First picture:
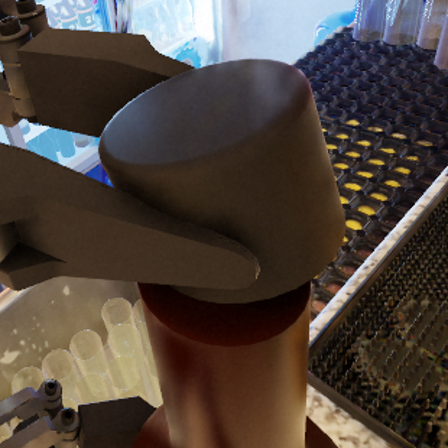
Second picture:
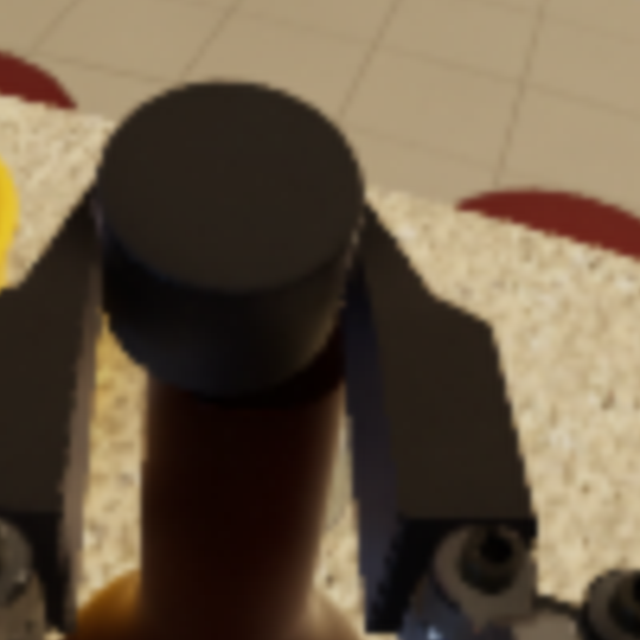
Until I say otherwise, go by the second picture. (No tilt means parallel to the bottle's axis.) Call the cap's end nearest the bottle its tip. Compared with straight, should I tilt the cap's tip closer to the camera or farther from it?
Closer to the camera.
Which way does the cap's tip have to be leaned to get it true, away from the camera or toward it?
Toward
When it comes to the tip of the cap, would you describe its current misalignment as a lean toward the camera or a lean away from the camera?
Away
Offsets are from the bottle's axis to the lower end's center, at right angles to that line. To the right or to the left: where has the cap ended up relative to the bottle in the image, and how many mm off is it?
To the left, 4.8 mm
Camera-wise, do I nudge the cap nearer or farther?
nearer
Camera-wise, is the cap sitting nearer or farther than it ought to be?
farther
